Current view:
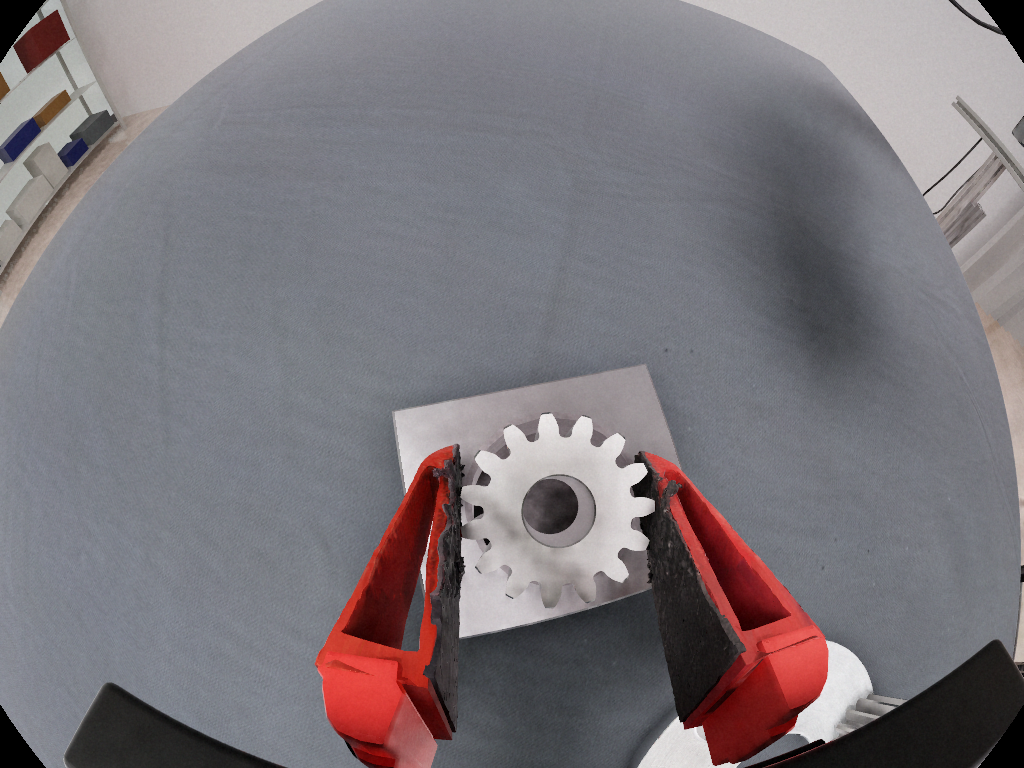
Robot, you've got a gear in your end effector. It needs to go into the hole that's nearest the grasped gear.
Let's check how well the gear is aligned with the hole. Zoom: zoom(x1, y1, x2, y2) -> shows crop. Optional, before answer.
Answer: zoom(370, 400, 700, 730)
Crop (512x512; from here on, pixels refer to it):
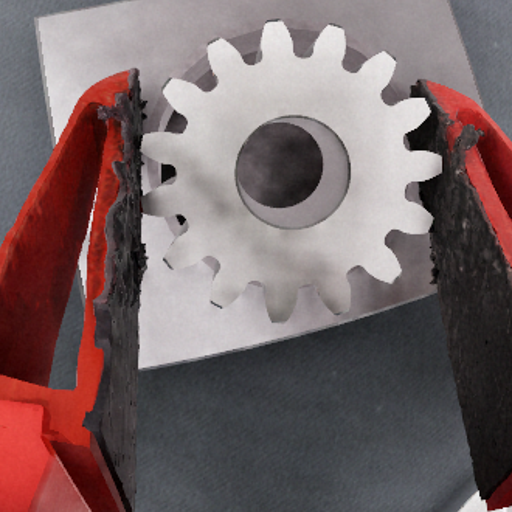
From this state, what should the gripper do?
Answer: Swing the gear's rear end 5° to the right and 9° toward the top of the picture, pivoting on its leading end. Move the gear 2.3 mm to the right and 3.4 mm toward the top of the picture. Then guide it straight in.
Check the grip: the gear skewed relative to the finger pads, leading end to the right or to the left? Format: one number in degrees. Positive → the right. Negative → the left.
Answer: 0
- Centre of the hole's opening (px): (288,149)
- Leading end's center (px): (279,165)
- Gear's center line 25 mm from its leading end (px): (293,172)
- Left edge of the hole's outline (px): (156,148)
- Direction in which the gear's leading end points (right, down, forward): [0.02, 0.25, 0.97]
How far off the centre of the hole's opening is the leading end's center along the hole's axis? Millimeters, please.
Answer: Can't tell exactly when looking along the axis: probably 0 to 7 mm. A side view would settle it.
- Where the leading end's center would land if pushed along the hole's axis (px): (276,168)
